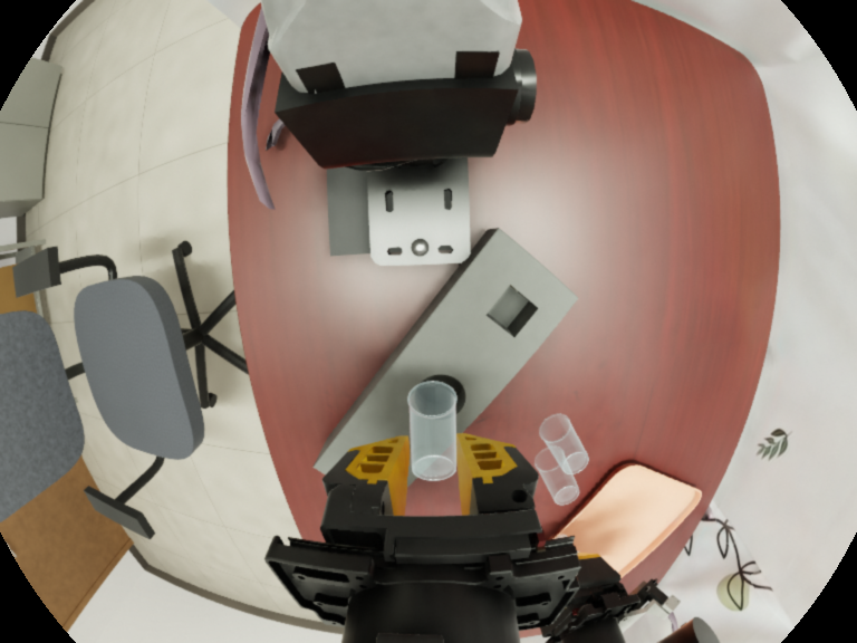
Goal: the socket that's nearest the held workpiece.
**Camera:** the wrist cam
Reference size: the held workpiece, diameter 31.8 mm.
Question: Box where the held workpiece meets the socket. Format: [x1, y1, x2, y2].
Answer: [360, 330, 540, 510]
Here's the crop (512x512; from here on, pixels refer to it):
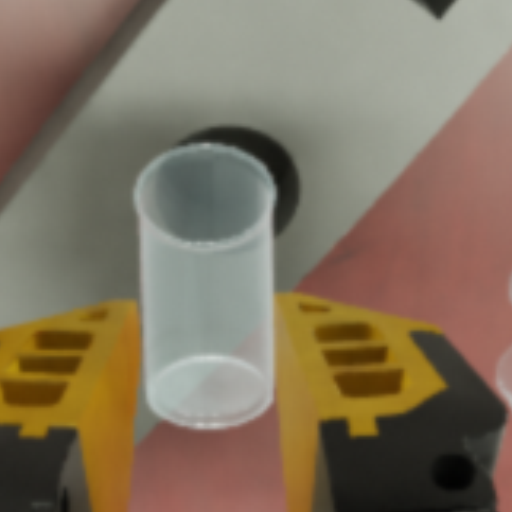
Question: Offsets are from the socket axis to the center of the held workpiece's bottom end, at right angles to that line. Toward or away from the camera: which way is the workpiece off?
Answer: Toward the camera
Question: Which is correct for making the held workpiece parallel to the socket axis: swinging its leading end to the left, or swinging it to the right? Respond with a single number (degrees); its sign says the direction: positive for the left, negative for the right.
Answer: -1
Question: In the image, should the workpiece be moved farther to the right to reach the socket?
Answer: Yes
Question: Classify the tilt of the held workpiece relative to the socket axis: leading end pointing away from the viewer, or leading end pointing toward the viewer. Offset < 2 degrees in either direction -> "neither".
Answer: Toward
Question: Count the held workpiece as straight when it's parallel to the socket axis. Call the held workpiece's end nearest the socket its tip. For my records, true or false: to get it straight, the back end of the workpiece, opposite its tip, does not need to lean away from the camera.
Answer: True
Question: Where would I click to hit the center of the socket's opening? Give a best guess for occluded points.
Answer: (227, 192)
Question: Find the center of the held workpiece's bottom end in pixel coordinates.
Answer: (204, 196)
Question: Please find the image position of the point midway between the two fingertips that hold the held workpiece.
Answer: (207, 325)
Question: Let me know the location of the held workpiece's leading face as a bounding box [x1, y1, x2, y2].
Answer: [134, 141, 275, 245]
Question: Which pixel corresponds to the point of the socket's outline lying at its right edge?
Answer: (300, 189)
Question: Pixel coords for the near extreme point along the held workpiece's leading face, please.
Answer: (203, 141)
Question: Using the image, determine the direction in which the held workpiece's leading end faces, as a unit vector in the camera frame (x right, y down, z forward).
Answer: [-0.01, -0.49, 0.87]
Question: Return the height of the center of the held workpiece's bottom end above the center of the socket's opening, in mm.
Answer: 14.4 mm
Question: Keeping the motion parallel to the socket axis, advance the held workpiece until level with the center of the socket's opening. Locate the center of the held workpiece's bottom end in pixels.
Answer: (205, 167)
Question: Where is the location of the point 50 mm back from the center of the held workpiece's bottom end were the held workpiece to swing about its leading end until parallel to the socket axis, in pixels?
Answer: (204, 325)
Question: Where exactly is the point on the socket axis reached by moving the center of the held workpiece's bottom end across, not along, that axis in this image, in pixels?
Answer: (228, 221)
